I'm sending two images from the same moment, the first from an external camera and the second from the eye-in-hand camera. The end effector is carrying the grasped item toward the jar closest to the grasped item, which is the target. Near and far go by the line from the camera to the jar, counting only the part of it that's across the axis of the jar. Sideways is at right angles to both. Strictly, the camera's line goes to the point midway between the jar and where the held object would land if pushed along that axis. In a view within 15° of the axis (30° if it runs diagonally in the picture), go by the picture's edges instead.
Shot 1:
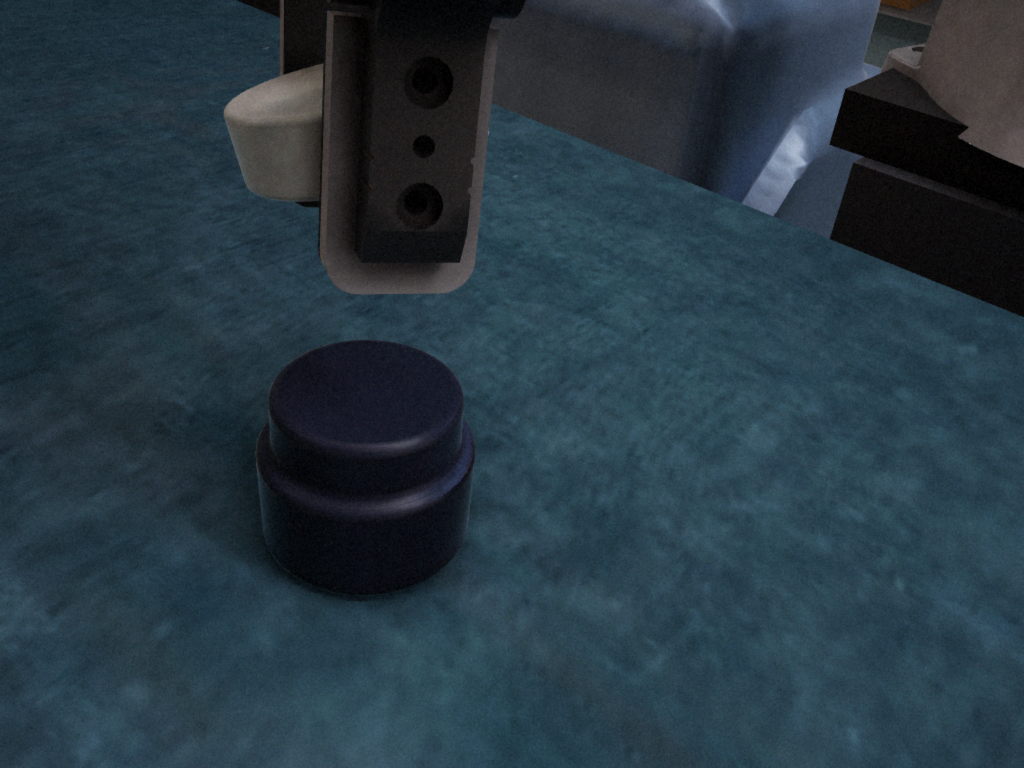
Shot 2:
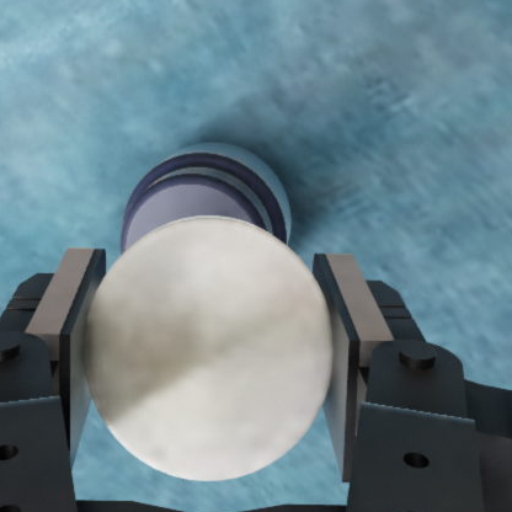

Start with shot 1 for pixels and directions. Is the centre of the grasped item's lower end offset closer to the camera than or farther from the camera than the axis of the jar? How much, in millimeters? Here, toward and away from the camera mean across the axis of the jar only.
farther, 10.7 mm
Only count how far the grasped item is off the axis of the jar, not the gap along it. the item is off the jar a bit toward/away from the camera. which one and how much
away, 10.7 mm
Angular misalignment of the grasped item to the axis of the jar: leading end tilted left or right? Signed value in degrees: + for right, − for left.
+14
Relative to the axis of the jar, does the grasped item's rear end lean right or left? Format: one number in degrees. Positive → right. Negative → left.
-14
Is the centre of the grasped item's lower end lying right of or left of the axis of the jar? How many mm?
right, 0.1 mm
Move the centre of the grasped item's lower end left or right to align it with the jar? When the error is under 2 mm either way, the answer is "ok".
ok
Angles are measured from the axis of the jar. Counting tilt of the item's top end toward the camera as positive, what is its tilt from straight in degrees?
-7°
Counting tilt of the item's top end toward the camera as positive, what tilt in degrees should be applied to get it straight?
7°
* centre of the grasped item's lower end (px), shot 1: (368, 156)
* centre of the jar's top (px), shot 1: (367, 388)
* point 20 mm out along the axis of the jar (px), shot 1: (367, 290)
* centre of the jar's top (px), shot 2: (192, 252)
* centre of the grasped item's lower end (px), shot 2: (208, 333)
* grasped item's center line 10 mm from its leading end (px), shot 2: (209, 343)
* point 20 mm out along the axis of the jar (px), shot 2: (173, 280)
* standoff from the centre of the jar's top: 38.8 mm
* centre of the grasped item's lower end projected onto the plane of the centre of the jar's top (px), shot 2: (238, 265)
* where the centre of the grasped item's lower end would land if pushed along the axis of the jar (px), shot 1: (368, 354)
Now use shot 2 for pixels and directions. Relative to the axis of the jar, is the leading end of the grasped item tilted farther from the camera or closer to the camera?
farther
